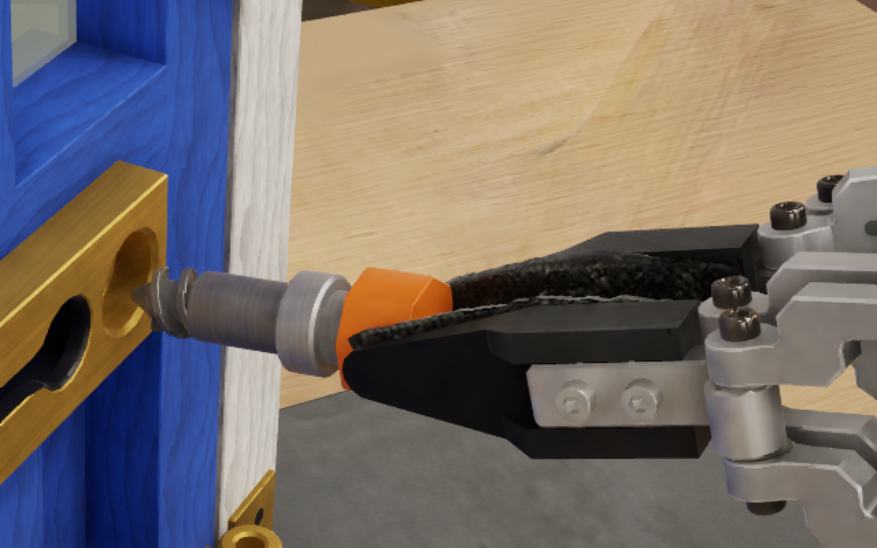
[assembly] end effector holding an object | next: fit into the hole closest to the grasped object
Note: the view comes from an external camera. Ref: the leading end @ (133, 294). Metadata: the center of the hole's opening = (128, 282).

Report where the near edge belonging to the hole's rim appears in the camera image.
(107, 275)
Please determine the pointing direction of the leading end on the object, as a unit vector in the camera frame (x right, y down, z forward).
[-0.92, -0.13, 0.38]
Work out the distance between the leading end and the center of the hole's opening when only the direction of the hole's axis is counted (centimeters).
0.15 cm
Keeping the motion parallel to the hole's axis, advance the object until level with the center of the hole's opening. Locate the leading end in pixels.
(125, 292)
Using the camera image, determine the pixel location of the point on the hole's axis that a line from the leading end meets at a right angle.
(136, 284)
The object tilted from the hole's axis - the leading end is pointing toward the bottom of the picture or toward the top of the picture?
Down
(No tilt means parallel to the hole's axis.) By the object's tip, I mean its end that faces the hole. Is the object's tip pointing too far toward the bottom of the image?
Yes
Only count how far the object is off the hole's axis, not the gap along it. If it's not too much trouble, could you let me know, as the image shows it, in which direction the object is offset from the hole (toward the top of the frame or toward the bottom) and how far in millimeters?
Toward the bottom of the frame, 1.9 mm
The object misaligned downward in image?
Yes
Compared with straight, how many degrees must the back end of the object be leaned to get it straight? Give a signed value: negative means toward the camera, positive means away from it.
+7°
